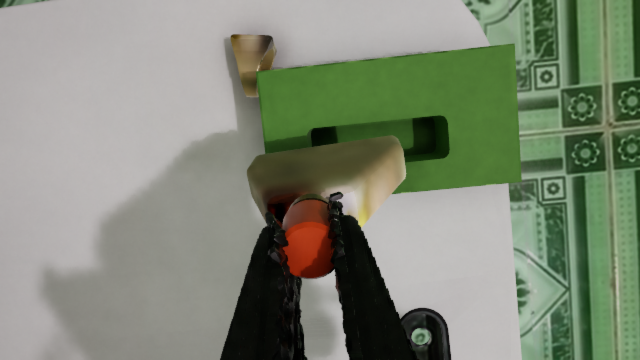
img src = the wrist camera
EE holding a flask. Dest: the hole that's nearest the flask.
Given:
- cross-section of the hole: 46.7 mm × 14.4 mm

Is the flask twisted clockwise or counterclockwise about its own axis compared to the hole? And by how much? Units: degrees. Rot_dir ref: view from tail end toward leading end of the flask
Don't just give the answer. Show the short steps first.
Across its leading end, its midline runs from (258, 170) to (399, 150)
Matched to the hole, that would run from (257, 166) to (399, 154)
So it's rolled about 3° counterclockwise
Final answer: counterclockwise, 3 degrees
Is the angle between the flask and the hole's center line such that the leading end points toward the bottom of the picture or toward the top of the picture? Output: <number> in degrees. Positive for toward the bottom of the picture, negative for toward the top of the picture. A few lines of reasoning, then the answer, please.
Leading end at (327, 160)
50 mm back along its center line: (306, 231)
If it were straight, that would be at (321, 184)
The difference has a component of 48.1 px toward the bottom of the picture
At about 5.04 px/mm, that's 48.1 / 5.04 = 9.5 mm
Its tail end leans asin(9.5 / 50) = 11° that way, so its leading end points toward the top of the picture
Final answer: -11
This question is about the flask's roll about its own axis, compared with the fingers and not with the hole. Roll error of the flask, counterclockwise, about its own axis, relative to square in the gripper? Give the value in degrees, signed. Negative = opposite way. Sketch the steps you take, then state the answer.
Across its leading end, its midline runs from (258, 170) to (399, 150)
Square in the fingers, that would run from (258, 168) to (399, 153)
So it's rolled about 2° counterclockwise
Final answer: 2
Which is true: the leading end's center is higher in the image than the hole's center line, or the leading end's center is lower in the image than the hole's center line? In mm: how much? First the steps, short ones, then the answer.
Leading end at (327, 160), hole at (378, 143)
Gap along the axis ≈ 20.0 mm
Pushed straight in, it lands at (328, 155)
Its miss has a component of 12.1 px toward the bottom of the picture
Scale that way ≈ 3.0 px/mm
Offset = 12.1 / 3.0 = 4.0 mm
Final answer: lower, 4.0 mm
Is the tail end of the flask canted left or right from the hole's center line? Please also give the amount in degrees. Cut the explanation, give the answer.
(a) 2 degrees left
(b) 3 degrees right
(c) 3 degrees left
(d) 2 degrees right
c
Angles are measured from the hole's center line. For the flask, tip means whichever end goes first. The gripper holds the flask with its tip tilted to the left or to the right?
The tip is tilted to the right.
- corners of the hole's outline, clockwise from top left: (306, 128), (447, 114), (450, 158), (310, 171)
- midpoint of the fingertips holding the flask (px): (311, 225)
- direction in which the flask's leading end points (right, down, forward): [0.10, -0.32, 0.94]
